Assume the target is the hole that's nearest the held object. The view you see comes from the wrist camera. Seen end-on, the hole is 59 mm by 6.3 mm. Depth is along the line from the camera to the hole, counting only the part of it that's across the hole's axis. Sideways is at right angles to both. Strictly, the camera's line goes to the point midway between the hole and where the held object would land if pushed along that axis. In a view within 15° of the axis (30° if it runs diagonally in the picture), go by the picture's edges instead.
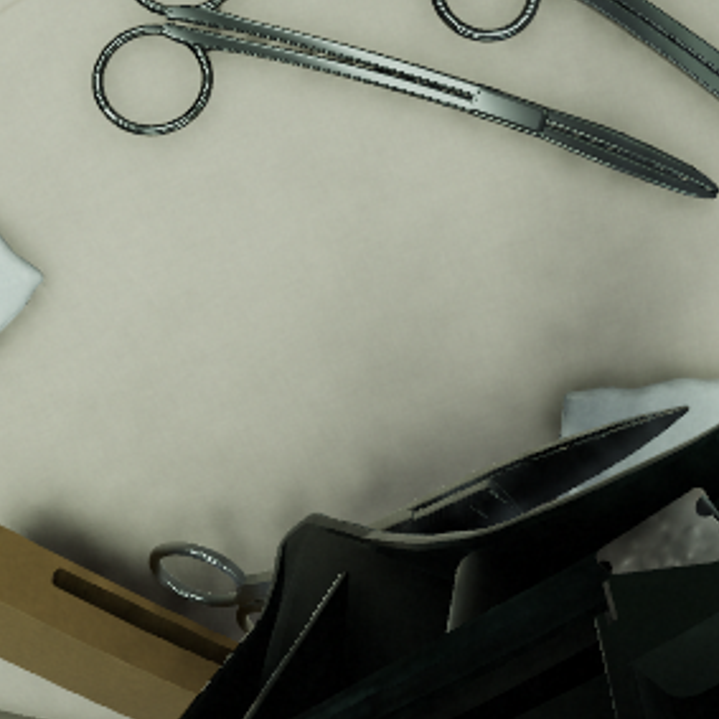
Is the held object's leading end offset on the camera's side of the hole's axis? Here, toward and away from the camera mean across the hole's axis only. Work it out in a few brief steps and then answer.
Leading end at [216, 613], hole at [150, 622]
Gap along the axis ≈ 5.7 mm
Pushed straight in, it lands at [208, 620]
Its miss has a component of 41.7 px away from the camera
Scale that way ≈ 3.09 px/mm
Offset = 41.7 / 3.09 = 13.5 mm
Final answer: No
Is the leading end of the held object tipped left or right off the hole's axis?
Left
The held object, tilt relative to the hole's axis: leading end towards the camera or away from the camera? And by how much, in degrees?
0°
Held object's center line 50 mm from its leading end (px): [331, 566]
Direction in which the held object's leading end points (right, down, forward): [-0.64, 0.35, 0.68]
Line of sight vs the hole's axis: 29°
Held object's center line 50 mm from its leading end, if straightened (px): [303, 532]
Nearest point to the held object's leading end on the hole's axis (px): [157, 614]
